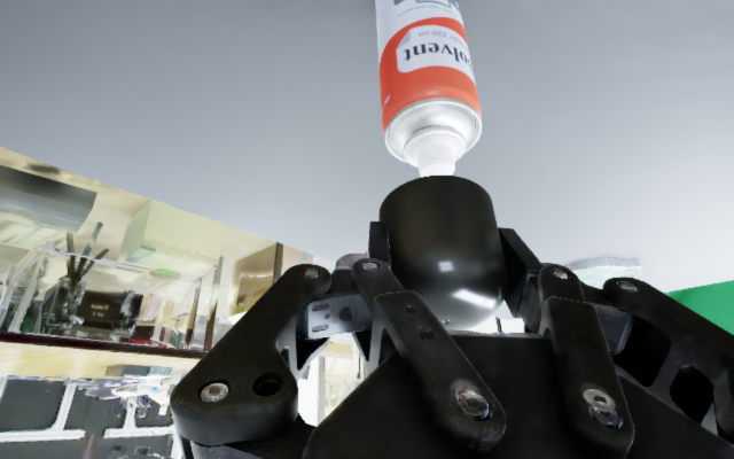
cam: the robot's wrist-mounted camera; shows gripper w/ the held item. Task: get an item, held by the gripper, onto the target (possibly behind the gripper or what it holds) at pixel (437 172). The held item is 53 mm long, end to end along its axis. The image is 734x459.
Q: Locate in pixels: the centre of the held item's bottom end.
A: [434, 215]
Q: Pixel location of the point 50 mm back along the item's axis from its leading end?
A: [445, 314]
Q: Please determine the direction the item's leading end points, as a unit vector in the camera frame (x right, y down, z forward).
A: [0.03, -0.79, 0.61]
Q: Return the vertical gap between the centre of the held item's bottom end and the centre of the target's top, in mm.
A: 25 mm
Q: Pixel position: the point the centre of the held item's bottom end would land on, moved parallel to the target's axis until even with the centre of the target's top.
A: [429, 170]
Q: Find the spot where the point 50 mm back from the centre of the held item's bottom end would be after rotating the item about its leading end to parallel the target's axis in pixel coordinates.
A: [447, 323]
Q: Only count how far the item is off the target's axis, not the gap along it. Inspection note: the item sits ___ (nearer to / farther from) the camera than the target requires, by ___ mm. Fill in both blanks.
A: Nearer to, 3 mm
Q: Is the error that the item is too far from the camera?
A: No
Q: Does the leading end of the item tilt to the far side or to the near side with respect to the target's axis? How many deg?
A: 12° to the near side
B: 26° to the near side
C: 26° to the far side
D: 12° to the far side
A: D
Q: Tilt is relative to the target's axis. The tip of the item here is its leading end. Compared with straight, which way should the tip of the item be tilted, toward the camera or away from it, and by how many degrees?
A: Toward the camera, 12°
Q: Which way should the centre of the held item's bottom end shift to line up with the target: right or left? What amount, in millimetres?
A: right, 4 mm
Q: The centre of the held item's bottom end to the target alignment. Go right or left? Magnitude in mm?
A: right, 4 mm
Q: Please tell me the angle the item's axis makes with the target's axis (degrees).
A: 12°
